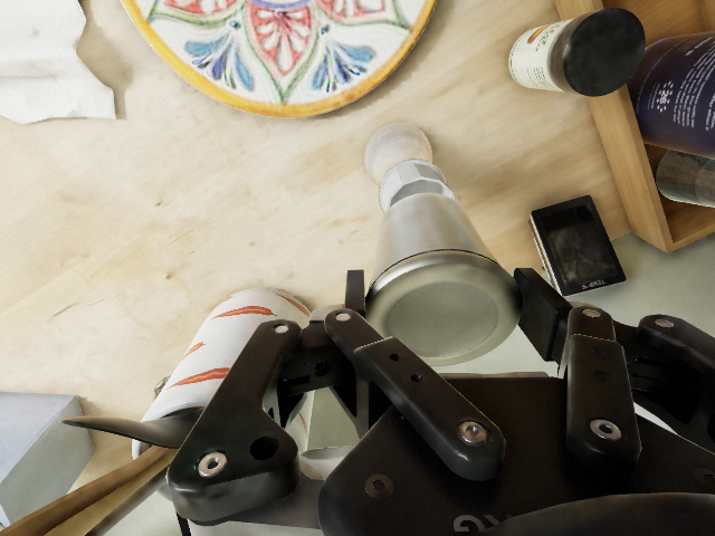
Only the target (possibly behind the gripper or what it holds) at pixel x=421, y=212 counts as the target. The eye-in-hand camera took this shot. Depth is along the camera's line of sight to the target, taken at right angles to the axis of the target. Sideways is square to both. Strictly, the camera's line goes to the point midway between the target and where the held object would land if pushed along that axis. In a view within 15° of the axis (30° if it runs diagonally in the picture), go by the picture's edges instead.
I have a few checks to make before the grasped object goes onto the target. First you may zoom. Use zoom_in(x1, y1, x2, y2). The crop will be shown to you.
zoom_in(300, 150, 520, 370)
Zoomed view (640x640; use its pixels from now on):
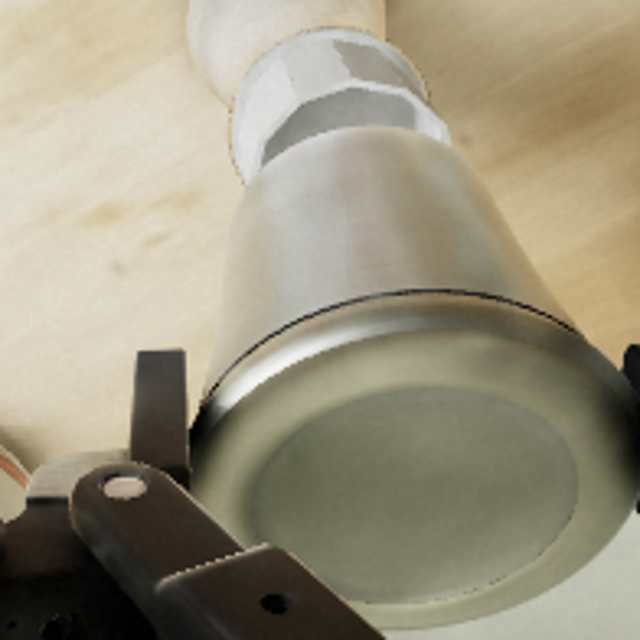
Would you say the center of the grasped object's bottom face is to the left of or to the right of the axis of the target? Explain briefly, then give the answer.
Leading end at x=359, y=241, target at x=353, y=183
Gap along the axis ≈ 28.9 mm
Pushed straight on, it lands at x=339, y=189
Its miss has a component of 15.6 px to the left
Scale that way ≈ 5.04 px/mm
Offset = 15.6 / 5.04 = 3.1 mm
=> left
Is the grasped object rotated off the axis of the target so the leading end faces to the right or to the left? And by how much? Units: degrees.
6° right
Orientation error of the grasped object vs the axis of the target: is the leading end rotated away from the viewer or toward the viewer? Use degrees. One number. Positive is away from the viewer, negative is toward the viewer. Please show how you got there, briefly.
Leading end at x=359, y=241
50 mm back along its center line: x=398, y=438
If it were straight, that would be at x=409, y=368
The difference has a component of 67.3 px away from the viewer
At about 5.98 px/mm, that's 67.3 / 5.98 = 11.3 mm
Its rear end leans asin(11.3 / 50) = 13° that way, so its leading end points toward the viewer
=> -13
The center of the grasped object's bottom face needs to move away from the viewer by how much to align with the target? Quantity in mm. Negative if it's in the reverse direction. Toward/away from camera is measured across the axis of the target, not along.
-0.1
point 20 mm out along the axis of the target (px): x=368, y=217
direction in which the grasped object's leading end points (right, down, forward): [0.01, -0.65, 0.76]
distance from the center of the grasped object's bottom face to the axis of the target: 3.1 mm
